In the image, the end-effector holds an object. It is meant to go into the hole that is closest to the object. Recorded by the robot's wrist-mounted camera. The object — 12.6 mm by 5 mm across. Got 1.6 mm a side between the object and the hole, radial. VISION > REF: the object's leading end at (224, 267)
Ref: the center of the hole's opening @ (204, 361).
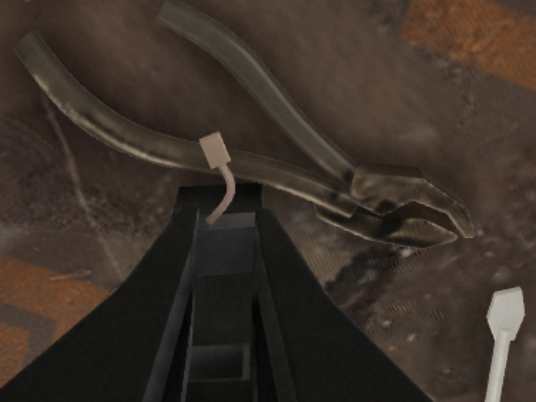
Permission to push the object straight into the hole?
No. Tilt the object's tail end 6° to the left, pivoting on its leading end. Twist it 12° clockwise, as seen from its tail end. Shift the object 6.2 mm to the left. Then guide it straight in.

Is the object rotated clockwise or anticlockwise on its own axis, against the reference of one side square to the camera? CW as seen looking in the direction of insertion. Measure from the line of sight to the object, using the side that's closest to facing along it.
anticlockwise

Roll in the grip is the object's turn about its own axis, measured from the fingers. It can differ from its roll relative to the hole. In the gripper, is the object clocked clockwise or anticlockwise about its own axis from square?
anticlockwise

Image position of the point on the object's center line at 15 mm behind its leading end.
(225, 198)

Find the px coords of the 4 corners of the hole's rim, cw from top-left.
(168, 347), (243, 344), (242, 377), (162, 380)

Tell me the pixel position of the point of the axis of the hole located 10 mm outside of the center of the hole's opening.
(198, 321)

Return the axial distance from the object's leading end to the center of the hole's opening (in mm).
20.9

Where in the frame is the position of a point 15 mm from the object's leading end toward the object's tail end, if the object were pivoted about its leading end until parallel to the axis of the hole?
(217, 198)

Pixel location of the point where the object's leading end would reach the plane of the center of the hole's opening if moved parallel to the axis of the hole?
(233, 353)
